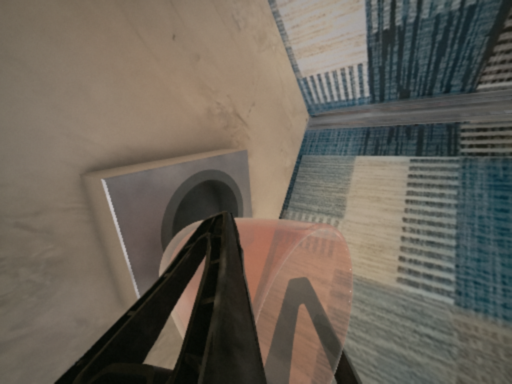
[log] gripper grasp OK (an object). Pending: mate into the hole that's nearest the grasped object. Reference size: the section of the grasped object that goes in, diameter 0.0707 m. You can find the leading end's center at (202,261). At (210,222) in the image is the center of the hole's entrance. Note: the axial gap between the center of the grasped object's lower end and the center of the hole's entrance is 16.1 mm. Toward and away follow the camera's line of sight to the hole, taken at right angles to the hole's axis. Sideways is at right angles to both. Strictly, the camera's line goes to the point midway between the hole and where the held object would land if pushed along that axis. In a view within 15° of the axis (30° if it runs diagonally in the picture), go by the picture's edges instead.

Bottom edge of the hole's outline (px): (192,264)
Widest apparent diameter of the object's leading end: 91 px
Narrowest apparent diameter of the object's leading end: 68 px
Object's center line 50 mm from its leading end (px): (247,287)
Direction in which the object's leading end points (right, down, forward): [-0.70, -0.05, 0.71]
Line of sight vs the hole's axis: 46°
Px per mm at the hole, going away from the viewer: 0.8
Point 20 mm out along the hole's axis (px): (228,227)
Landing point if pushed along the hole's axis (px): (188,254)
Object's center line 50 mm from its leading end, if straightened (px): (258,287)
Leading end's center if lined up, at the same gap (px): (224,226)
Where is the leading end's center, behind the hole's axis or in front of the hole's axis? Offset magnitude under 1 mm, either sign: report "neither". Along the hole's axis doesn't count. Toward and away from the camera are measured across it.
In front
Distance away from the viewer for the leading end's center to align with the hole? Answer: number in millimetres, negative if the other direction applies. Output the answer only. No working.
9.1
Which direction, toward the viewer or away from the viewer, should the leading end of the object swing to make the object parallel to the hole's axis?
Toward
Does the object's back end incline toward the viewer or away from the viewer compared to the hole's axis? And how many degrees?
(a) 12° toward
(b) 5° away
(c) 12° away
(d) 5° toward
a
